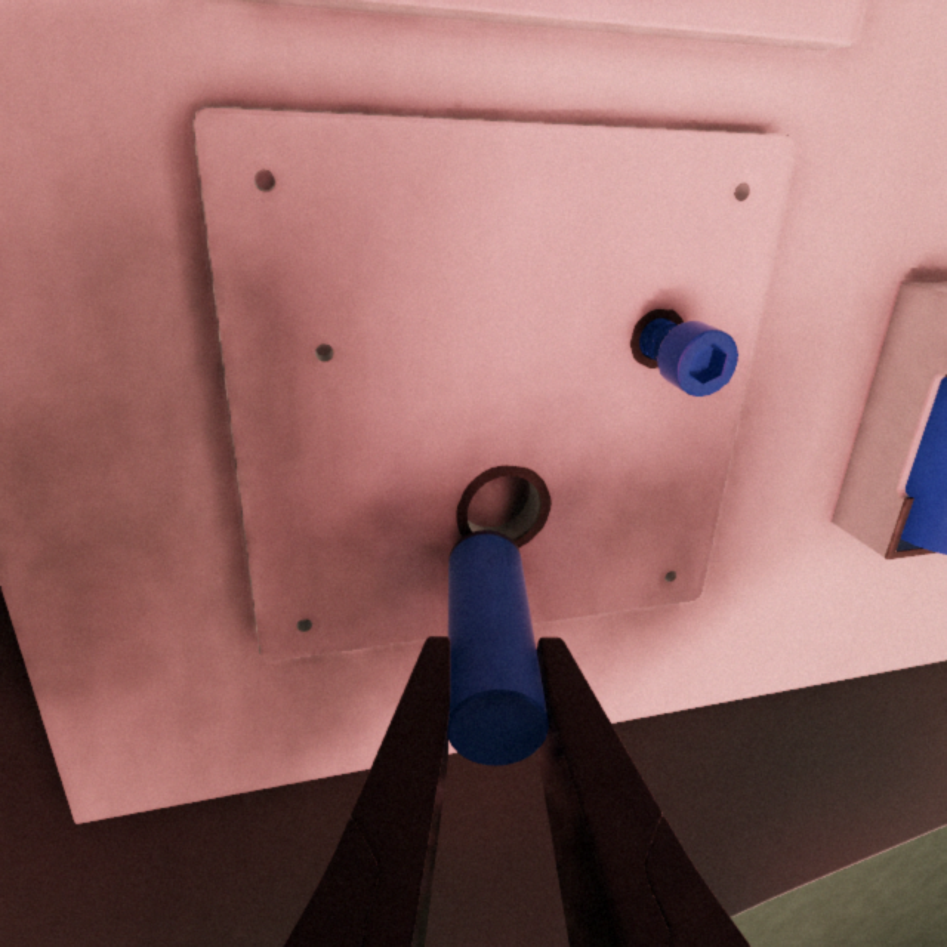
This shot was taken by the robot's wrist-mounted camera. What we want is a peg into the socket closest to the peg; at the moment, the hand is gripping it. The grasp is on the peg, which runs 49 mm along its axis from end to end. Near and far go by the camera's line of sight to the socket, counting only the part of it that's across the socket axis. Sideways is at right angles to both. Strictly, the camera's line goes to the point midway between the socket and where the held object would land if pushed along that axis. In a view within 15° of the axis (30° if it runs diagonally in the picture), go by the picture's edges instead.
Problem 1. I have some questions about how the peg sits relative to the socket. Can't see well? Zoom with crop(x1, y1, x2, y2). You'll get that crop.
crop(310, 410, 720, 820)
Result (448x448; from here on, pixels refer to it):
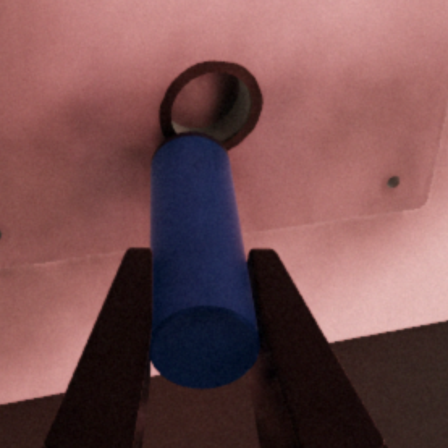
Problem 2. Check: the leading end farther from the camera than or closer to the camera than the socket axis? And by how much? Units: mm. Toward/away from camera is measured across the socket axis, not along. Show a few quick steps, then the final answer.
Leading end at (190, 164), socket at (212, 110)
Gap along the axis ≈ 3.6 mm
Pushed straight in, it lands at (185, 155)
Its miss has a component of 25.5 px farther from the camera
Scale that way ≈ 4.04 px/mm
Offset = 25.5 / 4.04 = 6.3 mm
Answer: Farther, 6.3 mm
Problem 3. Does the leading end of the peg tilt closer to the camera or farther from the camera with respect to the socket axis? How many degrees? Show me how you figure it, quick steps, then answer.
Leading end at (190, 164)
30 mm back along its center line: (197, 261)
If it were straight, that would be at (239, 259)
The difference has a component of 15.6 px closer to the camera
At about 4.49 px/mm, that's 15.6 / 4.49 = 3.5 mm
Its back end leans asin(3.5 / 30) = 7° that way, so its leading end points farther from the camera
Answer: Farther, 7°
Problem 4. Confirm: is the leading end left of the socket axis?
Yes
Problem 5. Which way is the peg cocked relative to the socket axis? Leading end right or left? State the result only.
Right
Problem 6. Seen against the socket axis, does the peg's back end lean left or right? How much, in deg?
Left, 12°
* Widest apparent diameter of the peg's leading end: 79 px
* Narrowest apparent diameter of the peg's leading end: 67 px
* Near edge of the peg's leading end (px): (173, 133)
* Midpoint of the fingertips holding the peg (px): (190, 264)
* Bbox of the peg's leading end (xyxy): [150, 130, 229, 197]
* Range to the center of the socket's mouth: 15.2 cm
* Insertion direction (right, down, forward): [-0.26, -0.42, 0.87]
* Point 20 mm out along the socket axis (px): (245, 162)
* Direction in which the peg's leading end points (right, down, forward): [-0.02, -0.42, 0.91]
